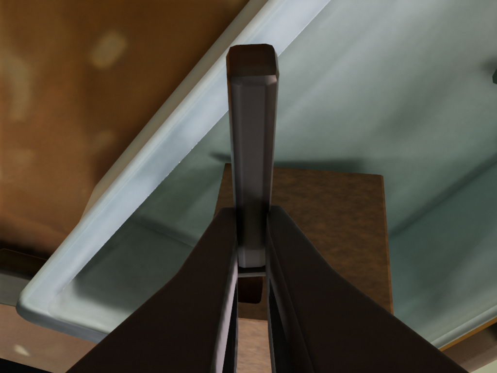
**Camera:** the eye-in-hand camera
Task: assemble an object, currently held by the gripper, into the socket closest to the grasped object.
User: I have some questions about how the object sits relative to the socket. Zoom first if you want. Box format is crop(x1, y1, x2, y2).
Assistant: crop(140, 103, 410, 373)
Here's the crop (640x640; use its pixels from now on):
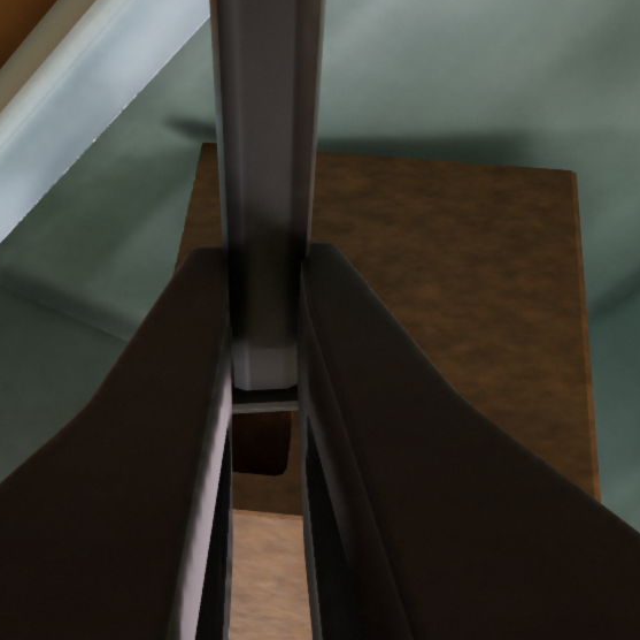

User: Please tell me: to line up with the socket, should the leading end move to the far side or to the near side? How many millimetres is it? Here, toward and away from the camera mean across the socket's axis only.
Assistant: far side, 3.5 mm

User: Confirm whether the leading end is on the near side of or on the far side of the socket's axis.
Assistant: near side

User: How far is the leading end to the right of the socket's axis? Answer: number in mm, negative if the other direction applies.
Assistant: 1.8

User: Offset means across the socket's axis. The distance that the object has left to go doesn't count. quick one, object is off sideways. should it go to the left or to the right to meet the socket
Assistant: to the left

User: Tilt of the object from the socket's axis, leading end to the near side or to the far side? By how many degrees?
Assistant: far side, 16°

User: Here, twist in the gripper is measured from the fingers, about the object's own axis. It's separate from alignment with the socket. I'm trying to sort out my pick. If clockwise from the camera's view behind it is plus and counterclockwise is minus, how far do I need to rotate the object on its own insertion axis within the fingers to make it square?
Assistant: 2°

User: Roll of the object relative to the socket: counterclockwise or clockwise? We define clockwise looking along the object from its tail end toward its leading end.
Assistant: counterclockwise

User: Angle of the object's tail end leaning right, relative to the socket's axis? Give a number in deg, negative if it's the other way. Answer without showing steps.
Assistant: 0

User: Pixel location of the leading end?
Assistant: (250, 378)

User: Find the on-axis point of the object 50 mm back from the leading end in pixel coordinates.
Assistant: (244, 89)

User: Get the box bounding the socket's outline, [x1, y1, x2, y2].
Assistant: [169, 395, 294, 477]

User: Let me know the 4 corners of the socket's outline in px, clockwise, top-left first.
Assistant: (183, 395), (294, 405), (285, 477), (169, 465)

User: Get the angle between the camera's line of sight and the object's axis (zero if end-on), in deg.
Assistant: 23°

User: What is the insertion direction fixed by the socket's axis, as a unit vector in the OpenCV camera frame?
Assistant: [0.01, 0.72, 0.70]

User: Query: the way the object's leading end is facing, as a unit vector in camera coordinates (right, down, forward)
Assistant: [0.00, 0.50, 0.86]

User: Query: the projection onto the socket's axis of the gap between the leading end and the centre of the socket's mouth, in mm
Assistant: 14.3 mm

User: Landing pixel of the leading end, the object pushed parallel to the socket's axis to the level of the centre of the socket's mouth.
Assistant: (251, 461)
